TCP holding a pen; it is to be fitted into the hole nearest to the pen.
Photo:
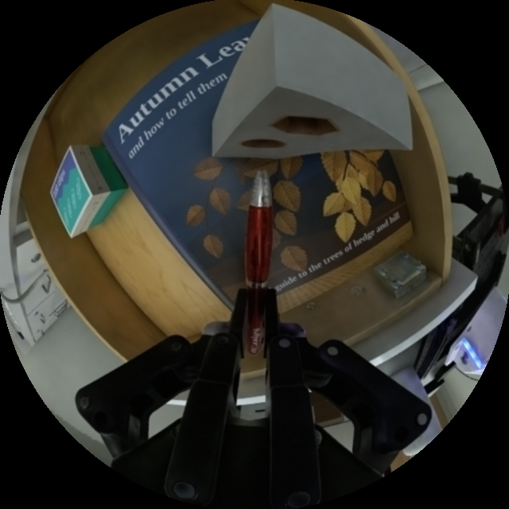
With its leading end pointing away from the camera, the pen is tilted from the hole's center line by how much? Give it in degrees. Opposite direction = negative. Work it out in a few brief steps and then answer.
If it were straight, the pen would be seen about 87° from end-on
It's seen about 91° from end-on
Its tail end leans 91 - 87 = 4° away from the camera, so its leading end points toward the camera
Final answer: -4

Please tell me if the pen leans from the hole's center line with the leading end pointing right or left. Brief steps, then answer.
Leading end at (262, 170)
50 mm back along its center line: (257, 271)
If it were straight, that would be at (260, 276)
The difference has a component of 2.8 px left
At about 1.96 px/mm, that's 2.8 / 1.96 = 1.4 mm
Its tail end leans asin(1.4 / 50) = 2° that way, so its leading end points right
Final answer: Right

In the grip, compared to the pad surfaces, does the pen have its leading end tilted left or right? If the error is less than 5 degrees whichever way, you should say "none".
none
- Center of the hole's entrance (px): (263, 144)
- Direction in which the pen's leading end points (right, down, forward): [0.03, -0.88, -0.48]
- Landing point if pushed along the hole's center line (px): (262, 146)
